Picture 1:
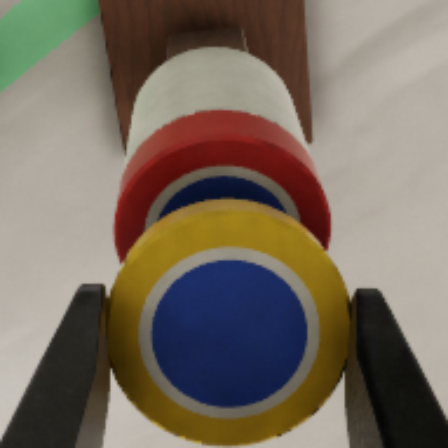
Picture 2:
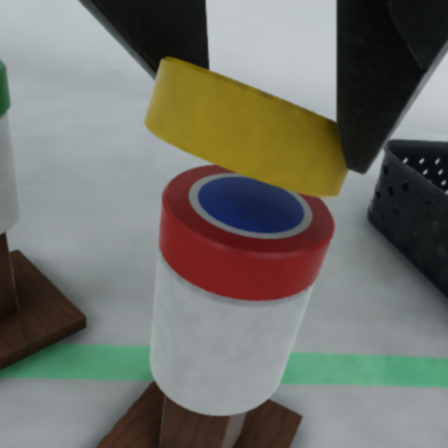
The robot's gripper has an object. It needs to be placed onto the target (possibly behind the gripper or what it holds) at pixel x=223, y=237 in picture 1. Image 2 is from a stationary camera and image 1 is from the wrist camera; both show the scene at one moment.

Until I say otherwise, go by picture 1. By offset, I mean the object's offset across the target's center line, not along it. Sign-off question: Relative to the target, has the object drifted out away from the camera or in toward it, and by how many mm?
Out away from the camera, 7.7 mm
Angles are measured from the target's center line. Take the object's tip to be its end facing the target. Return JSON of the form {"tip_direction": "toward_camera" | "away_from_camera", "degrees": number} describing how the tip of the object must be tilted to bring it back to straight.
{"tip_direction": "toward_camera", "degrees": 19}
